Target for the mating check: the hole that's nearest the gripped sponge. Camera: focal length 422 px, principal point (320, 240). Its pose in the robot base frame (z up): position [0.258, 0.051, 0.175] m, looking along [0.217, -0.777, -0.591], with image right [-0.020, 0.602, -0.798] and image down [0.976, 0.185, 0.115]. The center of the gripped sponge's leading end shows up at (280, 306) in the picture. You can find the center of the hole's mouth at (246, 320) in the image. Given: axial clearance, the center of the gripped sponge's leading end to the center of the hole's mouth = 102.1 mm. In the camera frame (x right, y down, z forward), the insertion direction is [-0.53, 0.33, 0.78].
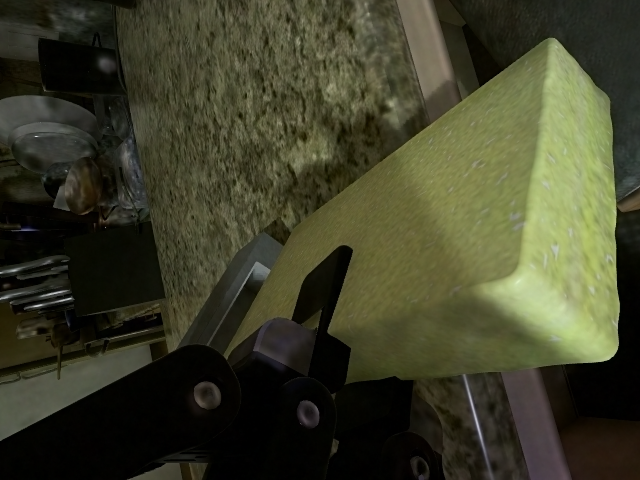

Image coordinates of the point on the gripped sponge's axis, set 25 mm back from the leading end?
(314, 290)
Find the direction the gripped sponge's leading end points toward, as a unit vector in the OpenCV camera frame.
[-0.53, 0.34, 0.78]
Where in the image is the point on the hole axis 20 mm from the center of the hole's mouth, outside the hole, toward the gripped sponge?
(260, 314)
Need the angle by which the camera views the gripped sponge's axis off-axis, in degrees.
29.9
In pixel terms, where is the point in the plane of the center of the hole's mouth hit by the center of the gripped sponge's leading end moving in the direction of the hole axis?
(199, 342)
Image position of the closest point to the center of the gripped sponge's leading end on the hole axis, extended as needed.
(339, 279)
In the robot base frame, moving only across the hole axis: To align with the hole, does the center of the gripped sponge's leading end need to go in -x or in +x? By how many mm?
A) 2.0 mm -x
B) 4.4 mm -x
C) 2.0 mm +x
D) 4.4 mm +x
B
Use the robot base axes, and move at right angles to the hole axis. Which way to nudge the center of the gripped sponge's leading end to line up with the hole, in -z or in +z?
-z
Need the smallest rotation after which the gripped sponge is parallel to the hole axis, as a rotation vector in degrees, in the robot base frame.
[0, 0, -1]
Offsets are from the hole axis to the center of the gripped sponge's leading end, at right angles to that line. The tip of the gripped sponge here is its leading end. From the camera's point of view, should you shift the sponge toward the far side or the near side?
The far side
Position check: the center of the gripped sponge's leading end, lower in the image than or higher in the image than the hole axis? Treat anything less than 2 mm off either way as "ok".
ok
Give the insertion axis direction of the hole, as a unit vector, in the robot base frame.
[0.50, -0.87, 0.00]
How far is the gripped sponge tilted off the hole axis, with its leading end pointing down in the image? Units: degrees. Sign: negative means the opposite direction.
0.6
